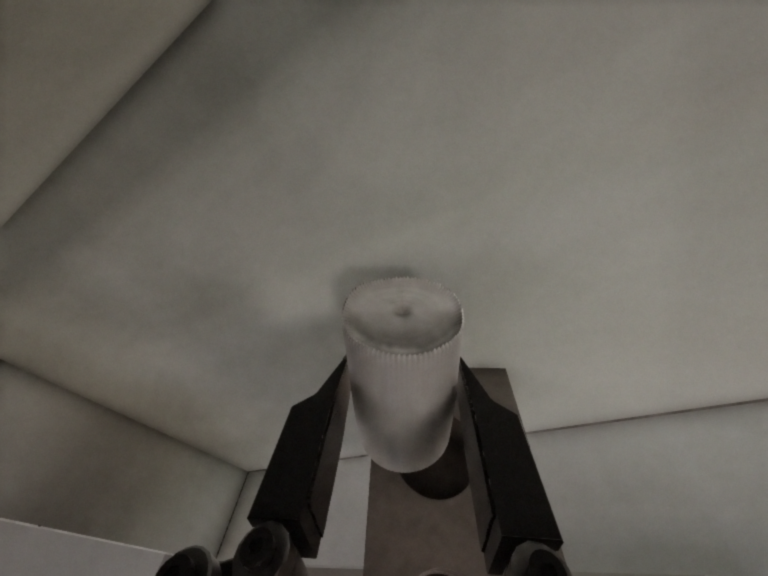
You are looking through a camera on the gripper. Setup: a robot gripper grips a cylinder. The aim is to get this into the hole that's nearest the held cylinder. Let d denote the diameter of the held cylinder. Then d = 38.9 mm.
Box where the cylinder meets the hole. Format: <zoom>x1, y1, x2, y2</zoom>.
<zoom>230, 306, 500, 576</zoom>
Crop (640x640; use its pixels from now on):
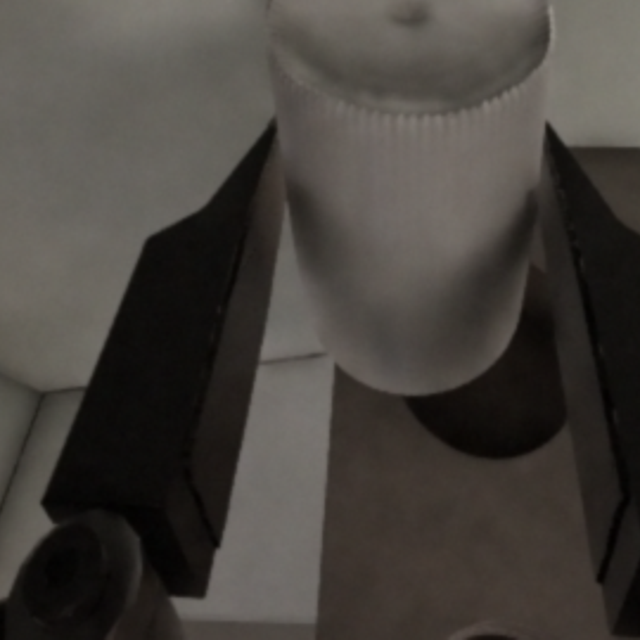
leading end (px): (411, 282)
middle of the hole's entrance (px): (484, 339)
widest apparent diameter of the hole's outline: 220 px
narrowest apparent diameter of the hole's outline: 189 px
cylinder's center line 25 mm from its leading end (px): (409, 194)
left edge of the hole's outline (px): (386, 320)
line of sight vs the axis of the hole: 21 deg
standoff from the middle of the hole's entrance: 25.8 mm
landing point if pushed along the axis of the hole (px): (410, 339)
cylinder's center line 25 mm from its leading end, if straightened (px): (412, 211)
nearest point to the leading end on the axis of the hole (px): (495, 283)
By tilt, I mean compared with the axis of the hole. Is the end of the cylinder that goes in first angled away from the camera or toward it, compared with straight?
toward
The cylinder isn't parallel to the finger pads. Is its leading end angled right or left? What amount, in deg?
0 deg
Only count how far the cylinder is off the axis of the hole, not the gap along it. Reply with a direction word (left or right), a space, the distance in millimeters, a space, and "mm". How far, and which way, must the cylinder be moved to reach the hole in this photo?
right 14.4 mm
